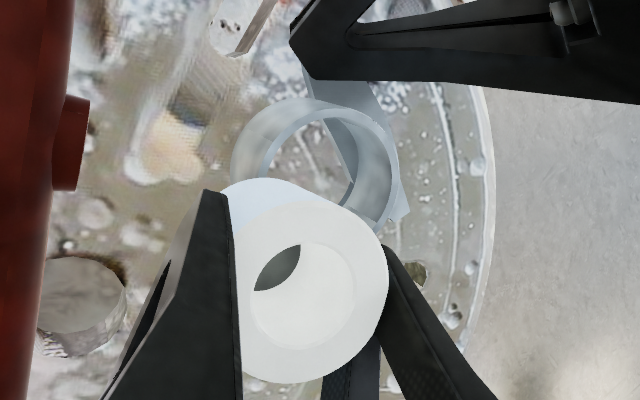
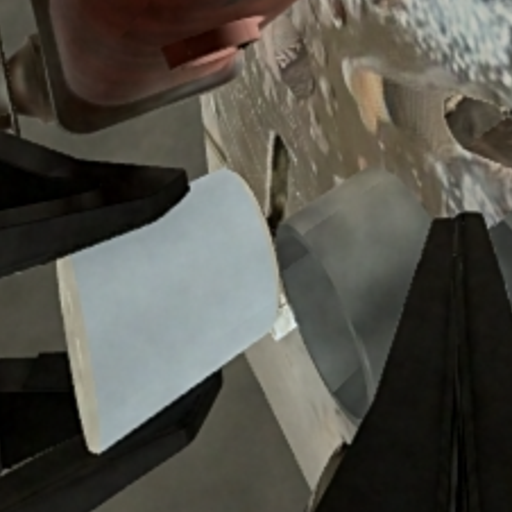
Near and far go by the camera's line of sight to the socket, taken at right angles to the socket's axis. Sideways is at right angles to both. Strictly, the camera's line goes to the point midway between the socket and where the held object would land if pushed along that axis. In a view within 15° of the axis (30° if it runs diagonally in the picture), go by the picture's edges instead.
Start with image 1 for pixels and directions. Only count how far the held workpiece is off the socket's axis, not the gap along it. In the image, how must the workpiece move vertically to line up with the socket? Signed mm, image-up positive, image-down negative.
+11.7 mm
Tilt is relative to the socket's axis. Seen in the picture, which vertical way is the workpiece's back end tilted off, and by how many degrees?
Up, 6°
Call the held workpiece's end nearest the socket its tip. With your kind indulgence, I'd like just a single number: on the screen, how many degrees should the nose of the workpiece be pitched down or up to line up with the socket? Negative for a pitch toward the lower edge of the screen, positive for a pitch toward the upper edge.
+6°
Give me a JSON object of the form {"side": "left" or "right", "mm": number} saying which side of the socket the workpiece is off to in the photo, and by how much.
{"side": "left", "mm": 20.4}
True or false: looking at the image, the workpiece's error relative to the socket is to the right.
False
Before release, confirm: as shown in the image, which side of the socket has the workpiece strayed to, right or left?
Left
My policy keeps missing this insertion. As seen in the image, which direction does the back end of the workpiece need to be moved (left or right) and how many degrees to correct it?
Right, 3 degrees
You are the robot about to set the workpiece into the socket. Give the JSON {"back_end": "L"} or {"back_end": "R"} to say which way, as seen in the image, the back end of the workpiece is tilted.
{"back_end": "L"}
